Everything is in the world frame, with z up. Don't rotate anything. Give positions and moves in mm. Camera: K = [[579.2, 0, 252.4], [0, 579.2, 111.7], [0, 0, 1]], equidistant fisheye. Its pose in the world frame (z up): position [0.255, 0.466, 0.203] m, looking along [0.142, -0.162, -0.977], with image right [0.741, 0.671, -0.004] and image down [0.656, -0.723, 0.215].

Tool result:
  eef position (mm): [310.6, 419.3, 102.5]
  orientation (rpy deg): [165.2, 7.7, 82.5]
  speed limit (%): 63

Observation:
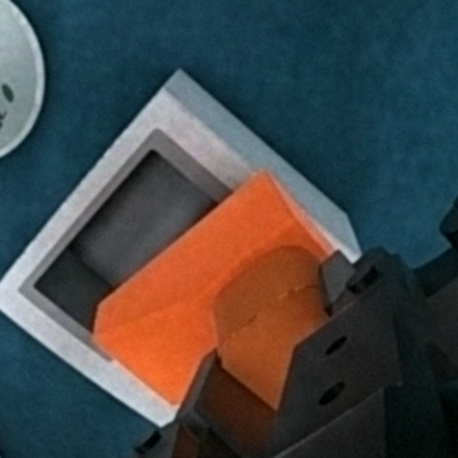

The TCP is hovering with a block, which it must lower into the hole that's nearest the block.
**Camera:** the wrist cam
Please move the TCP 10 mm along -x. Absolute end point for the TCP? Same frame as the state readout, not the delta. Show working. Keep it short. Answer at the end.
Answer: Now at [310.6, 419.3, 102.5]
Move by [-10.0, 0.0, 0.0]
x: 310.6 - 10.0 = 300.6
y: 419.3 + 0.0 = 419.3
z: 102.5 + 0.0 = 102.5
Final answer: [300.6, 419.3, 102.5]
